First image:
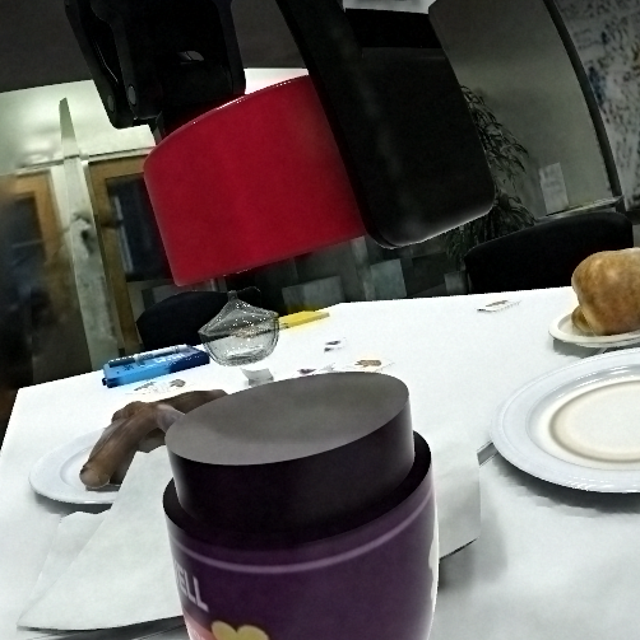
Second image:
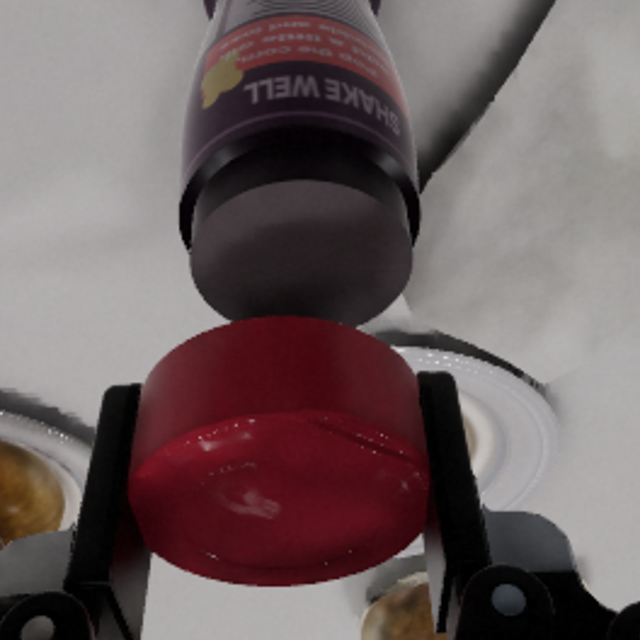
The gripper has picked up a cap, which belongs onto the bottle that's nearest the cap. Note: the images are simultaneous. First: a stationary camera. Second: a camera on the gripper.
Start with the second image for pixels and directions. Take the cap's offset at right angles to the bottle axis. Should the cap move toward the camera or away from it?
toward
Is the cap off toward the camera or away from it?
away
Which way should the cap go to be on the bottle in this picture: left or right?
right
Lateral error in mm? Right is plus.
-4.2 mm
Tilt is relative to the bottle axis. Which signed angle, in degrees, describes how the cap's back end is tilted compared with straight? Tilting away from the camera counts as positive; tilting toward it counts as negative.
-3°
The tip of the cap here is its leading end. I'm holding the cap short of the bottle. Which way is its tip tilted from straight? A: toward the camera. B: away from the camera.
B
